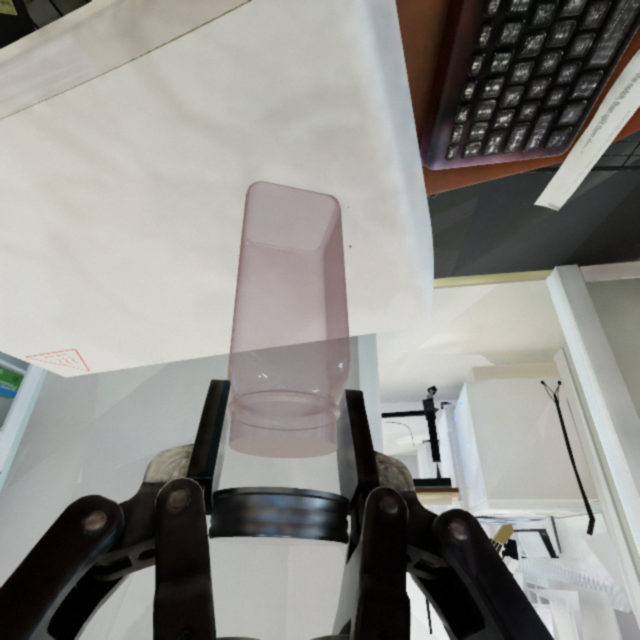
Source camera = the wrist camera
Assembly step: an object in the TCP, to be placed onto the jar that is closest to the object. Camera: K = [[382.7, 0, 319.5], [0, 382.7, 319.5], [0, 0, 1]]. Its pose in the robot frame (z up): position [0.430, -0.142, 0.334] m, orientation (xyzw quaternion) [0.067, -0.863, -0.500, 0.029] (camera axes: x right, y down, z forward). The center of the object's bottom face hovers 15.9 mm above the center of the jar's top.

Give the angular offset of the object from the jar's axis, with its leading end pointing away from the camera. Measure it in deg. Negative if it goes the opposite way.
3.2

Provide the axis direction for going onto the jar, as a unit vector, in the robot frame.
[0.00, 0.00, -1.00]

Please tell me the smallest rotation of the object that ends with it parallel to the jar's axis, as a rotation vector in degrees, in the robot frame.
[-3, -1, 0]

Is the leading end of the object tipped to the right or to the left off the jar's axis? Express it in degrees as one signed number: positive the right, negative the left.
1.0

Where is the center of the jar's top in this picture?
[283, 448]

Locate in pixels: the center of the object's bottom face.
[280, 499]

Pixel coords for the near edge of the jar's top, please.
[284, 435]

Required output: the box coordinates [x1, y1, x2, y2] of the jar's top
[229, 435, 337, 458]

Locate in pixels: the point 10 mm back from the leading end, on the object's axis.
[278, 534]

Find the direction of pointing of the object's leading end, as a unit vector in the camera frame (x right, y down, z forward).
[0.03, -0.84, 0.55]

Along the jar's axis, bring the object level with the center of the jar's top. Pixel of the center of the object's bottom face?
[284, 447]

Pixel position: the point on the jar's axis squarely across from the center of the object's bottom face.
[280, 499]
